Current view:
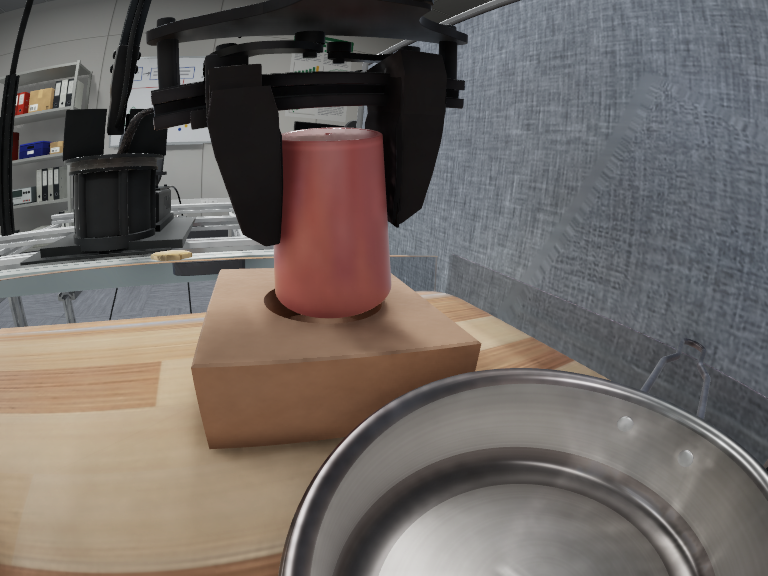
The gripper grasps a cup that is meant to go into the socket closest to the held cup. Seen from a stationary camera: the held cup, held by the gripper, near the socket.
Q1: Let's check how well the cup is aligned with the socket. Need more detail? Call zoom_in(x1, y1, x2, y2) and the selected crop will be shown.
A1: zoom_in(160, 50, 450, 340)
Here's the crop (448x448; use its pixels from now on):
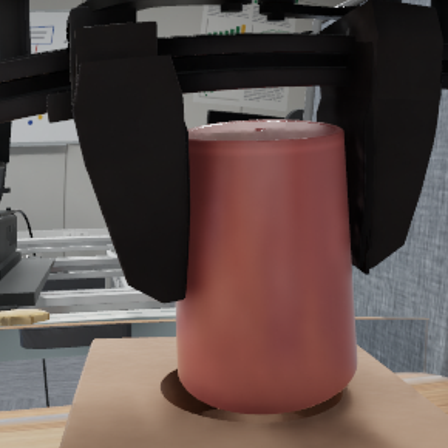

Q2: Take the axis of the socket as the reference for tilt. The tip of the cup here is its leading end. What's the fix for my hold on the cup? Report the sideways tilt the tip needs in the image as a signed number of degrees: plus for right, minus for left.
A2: -5°

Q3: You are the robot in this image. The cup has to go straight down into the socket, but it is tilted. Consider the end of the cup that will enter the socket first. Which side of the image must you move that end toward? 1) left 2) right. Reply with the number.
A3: 1

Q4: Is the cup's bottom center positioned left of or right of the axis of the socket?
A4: right

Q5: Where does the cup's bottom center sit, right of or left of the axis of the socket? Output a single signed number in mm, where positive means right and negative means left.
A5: 3

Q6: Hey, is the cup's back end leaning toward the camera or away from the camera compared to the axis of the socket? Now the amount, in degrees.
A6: 14 degrees toward

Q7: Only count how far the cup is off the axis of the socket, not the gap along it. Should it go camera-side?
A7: Yes.

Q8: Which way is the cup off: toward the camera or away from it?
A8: Away from the camera, 2 mm.

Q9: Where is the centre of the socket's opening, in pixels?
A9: (251, 384)

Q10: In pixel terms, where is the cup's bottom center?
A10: (267, 360)

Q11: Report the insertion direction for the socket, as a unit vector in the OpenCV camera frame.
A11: [-0.09, 0.95, 0.31]

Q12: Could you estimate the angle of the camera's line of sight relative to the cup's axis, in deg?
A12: 58

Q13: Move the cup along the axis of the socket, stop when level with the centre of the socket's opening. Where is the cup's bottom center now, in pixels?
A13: (266, 383)

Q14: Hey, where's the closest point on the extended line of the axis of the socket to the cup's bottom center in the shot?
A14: (252, 361)

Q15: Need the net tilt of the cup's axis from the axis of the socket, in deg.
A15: 15
